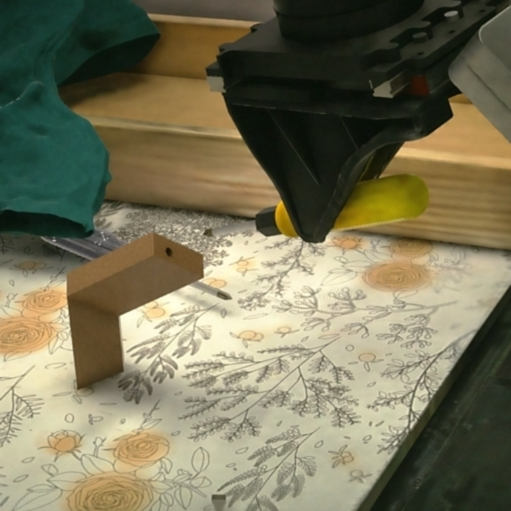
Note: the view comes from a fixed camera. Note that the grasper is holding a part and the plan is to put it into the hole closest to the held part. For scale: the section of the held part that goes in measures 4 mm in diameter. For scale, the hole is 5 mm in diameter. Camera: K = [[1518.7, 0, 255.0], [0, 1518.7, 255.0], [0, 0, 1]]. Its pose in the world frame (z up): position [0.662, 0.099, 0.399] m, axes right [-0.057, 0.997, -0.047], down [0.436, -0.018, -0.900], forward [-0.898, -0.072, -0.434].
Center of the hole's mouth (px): (169,252)
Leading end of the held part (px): (203,233)
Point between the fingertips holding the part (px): (342,231)
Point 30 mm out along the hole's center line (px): (214,230)
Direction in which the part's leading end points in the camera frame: [-0.63, 0.10, 0.77]
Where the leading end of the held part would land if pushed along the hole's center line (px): (171,249)

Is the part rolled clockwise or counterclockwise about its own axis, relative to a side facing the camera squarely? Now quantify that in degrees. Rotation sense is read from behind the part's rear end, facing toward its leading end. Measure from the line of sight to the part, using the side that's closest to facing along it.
Can't tell exactly from this view: somewhere between 60.0 deg clockwise and 14.0 deg clockwise. I'd look again from closer, or from another side.

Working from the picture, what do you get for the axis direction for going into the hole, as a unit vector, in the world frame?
[-0.32, -0.80, -0.52]

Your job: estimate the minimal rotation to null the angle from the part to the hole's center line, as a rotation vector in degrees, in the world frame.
[2, -11, 16]

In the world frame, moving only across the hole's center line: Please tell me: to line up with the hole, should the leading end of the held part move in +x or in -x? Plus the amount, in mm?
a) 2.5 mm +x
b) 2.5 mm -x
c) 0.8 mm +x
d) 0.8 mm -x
a

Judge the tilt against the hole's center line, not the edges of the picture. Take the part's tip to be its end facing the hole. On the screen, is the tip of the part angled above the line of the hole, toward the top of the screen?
Yes

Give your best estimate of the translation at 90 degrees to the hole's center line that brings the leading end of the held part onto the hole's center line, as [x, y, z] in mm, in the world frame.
[2.5, -0.8, -0.3]

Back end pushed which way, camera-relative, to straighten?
Away from the camera.

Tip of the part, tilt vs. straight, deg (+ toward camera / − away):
-17.0°

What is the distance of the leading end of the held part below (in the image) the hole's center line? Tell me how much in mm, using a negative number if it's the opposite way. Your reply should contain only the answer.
-0.8
